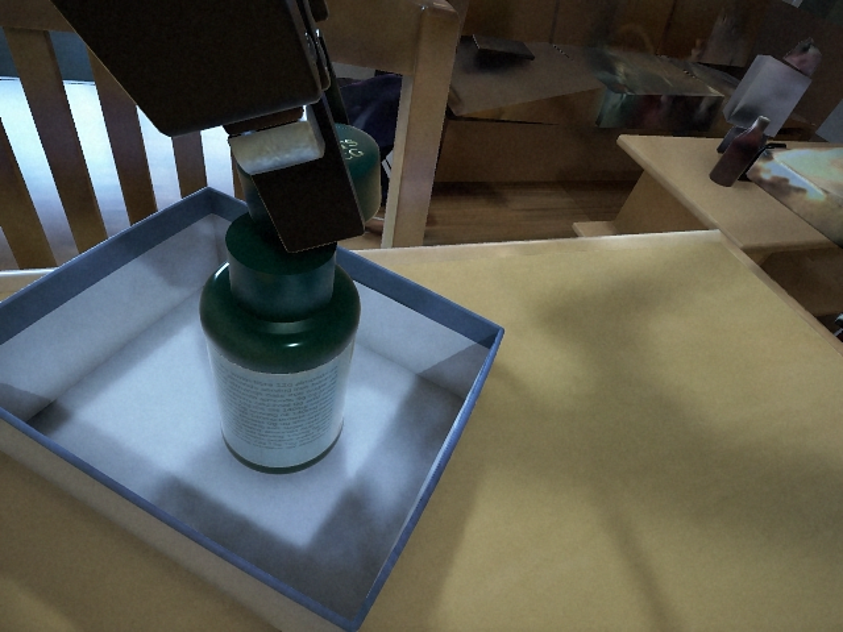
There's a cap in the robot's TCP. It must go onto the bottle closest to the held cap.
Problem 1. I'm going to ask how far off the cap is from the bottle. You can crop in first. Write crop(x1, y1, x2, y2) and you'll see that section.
crop(150, 70, 450, 370)
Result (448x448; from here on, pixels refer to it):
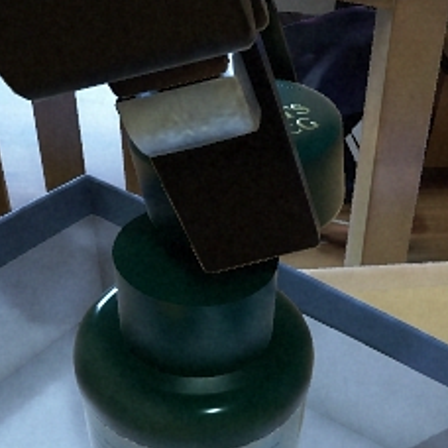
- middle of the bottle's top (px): (198, 251)
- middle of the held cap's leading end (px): (248, 199)
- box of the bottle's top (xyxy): [111, 203, 278, 306]
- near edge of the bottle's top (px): (194, 307)
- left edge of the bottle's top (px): (111, 246)
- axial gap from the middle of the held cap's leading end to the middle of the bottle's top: 4.0 mm
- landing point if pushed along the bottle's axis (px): (247, 215)
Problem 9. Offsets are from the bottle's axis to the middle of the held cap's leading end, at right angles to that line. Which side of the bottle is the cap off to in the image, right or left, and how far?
Right, 9.4 mm
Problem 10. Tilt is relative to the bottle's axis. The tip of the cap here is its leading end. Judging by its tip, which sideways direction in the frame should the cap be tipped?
Left
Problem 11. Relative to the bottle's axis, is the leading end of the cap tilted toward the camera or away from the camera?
toward
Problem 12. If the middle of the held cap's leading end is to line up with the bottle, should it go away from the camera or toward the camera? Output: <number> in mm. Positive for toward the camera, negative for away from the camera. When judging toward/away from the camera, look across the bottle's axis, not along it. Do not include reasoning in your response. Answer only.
+12.9
